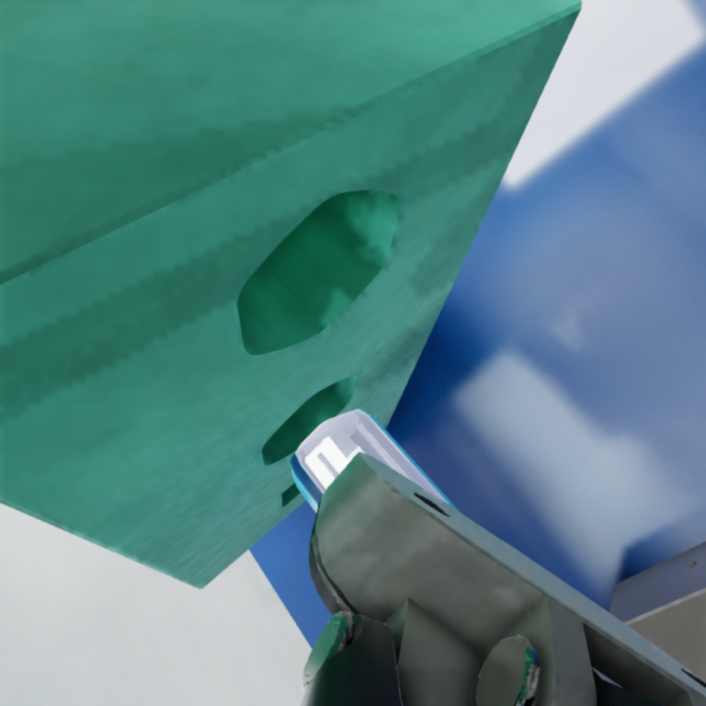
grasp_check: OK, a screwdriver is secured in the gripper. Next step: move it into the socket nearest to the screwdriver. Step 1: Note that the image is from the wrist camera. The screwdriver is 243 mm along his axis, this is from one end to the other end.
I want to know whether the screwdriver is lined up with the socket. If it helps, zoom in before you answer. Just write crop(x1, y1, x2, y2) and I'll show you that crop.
crop(180, 330, 370, 520)
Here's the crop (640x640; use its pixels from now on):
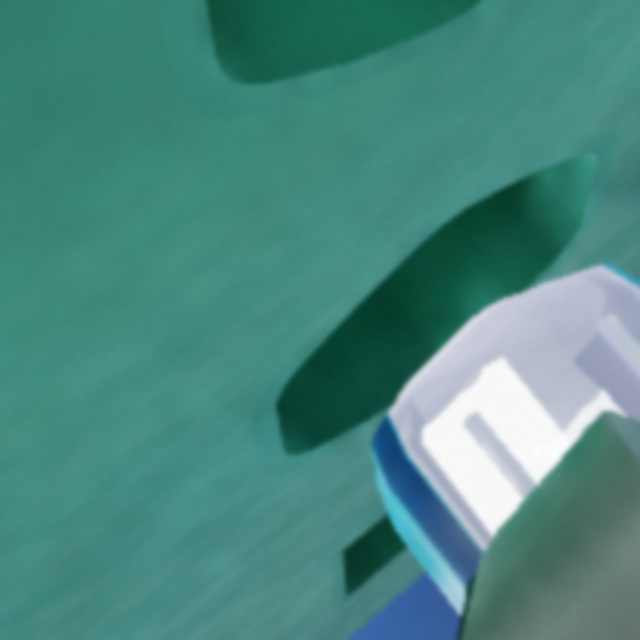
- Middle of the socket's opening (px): (442, 306)
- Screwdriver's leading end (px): (479, 355)
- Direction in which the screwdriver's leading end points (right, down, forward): [-0.63, -0.67, 0.40]
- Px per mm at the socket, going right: 14.8
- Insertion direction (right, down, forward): [-0.67, -0.68, 0.30]
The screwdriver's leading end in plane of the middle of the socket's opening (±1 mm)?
No
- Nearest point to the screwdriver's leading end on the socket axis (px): (484, 353)
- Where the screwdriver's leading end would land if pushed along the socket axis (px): (437, 308)
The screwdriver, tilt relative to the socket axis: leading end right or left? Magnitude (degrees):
Right, 2°
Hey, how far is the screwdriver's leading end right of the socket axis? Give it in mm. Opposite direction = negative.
-0.3
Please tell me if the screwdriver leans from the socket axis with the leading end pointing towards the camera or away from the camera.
Away
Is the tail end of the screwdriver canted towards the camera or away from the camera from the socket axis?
Towards
